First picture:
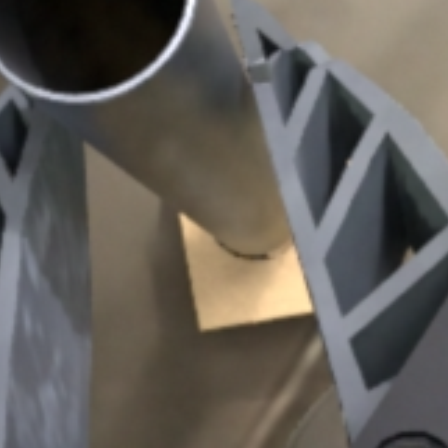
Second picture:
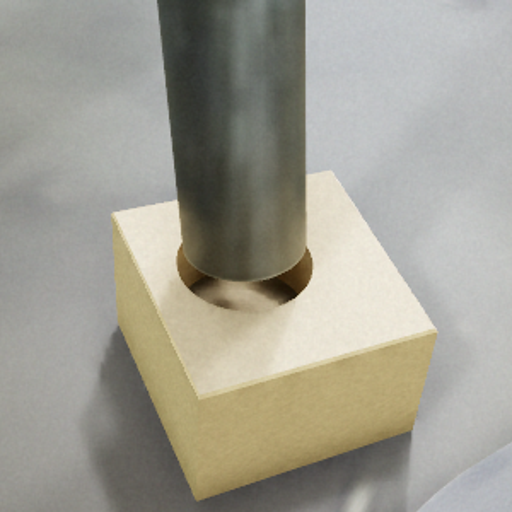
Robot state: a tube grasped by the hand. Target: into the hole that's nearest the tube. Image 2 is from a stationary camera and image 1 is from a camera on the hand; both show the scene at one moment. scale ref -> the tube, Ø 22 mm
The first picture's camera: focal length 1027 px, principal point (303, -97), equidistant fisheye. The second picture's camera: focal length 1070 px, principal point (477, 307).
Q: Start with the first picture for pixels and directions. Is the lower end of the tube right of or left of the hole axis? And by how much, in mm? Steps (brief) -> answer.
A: Leading end at (254, 210), hole at (256, 210)
Gap along the axis ≈ 4.6 mm
Pushed straight in, it lands at (255, 210)
Its miss has a component of 1.1 px left
Scale that way ≈ 4.14 px/mm
Offset = 1.1 / 4.14 = 0.3 mm
Answer: left, 0.3 mm
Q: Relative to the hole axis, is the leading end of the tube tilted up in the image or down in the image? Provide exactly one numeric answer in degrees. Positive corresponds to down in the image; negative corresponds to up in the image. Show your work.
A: Leading end at (254, 210)
50 mm back along its center line: (227, 177)
If it were straight, that would be at (244, 205)
The difference has a component of 28.0 px up in the image
At about 5.17 px/mm, that's 28.0 / 5.17 = 5.4 mm
Its tail end leans asin(5.4 / 50) = 6° that way, so its leading end points down in the image
Answer: 6
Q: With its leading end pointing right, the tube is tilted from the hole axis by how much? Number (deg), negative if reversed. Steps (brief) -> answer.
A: Leading end at (254, 210)
50 mm back along its center line: (227, 177)
If it were straight, that would be at (244, 205)
The difference has a component of 17.3 px left
At about 5.26 px/mm, that's 17.3 / 5.26 = 3.3 mm
Its tail end leans asin(3.3 / 50) = 4° that way, so its leading end points right
Answer: 4
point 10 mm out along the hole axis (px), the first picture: (254, 210)
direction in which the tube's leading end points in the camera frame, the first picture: [0.06, 0.42, 0.91]
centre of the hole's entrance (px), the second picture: (245, 262)
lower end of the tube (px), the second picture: (245, 243)
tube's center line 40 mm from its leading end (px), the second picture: (234, 43)
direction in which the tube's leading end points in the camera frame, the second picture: [-0.10, 0.75, 0.66]
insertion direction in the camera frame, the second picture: [-0.20, 0.68, 0.71]
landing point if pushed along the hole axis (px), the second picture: (244, 261)
